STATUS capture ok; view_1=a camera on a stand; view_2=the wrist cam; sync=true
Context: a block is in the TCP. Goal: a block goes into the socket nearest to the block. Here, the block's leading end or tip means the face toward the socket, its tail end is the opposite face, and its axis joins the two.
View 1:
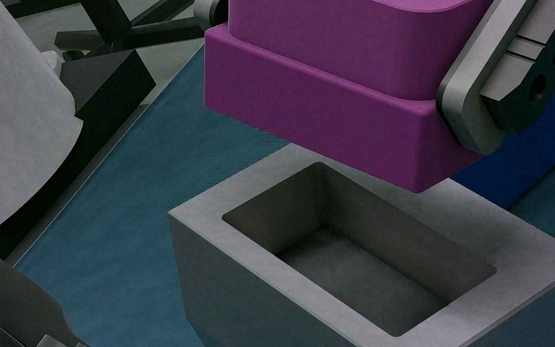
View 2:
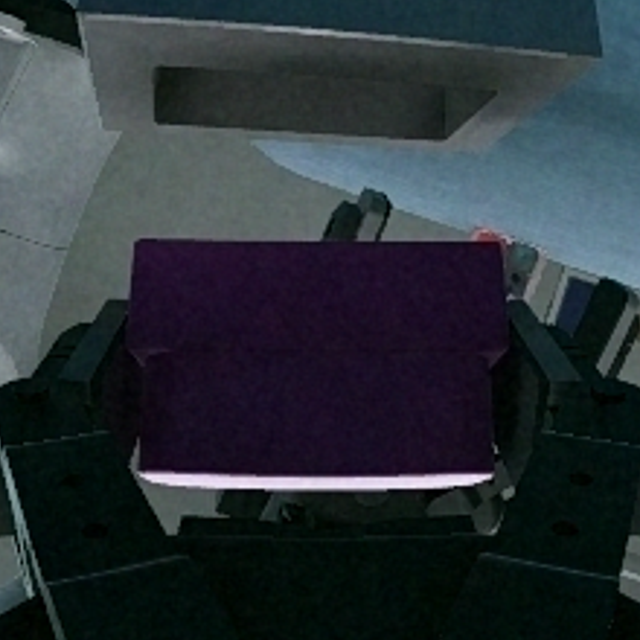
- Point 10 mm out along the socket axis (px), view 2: [316, 156]
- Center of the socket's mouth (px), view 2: [317, 107]
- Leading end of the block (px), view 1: [348, 126]
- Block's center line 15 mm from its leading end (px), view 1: [352, 65]
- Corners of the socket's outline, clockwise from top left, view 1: [218, 217], [318, 160], [500, 270], [396, 339]
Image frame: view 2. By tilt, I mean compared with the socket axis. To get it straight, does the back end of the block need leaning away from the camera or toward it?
Away from the camera
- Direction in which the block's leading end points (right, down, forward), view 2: [0.01, -0.88, 0.48]
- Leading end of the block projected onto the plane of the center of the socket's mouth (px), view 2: [317, 104]
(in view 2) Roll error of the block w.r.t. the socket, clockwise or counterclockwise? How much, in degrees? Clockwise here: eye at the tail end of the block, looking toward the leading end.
9.6° counterclockwise
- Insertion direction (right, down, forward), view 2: [0.01, -0.96, 0.29]
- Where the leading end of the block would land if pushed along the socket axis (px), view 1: [359, 239]
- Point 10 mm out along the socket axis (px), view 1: [351, 209]
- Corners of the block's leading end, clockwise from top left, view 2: [132, 237], [503, 239], [468, 296], [161, 294]
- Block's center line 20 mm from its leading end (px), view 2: [316, 378]
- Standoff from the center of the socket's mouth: 32.4 mm
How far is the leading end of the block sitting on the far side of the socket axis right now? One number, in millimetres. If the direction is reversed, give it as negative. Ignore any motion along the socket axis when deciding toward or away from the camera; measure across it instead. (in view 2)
-1.6
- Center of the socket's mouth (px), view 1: [354, 242]
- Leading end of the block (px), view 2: [316, 271]
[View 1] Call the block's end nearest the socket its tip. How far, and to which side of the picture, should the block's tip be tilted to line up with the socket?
7.6° to the right
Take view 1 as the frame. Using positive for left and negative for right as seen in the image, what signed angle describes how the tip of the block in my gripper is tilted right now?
7.6°
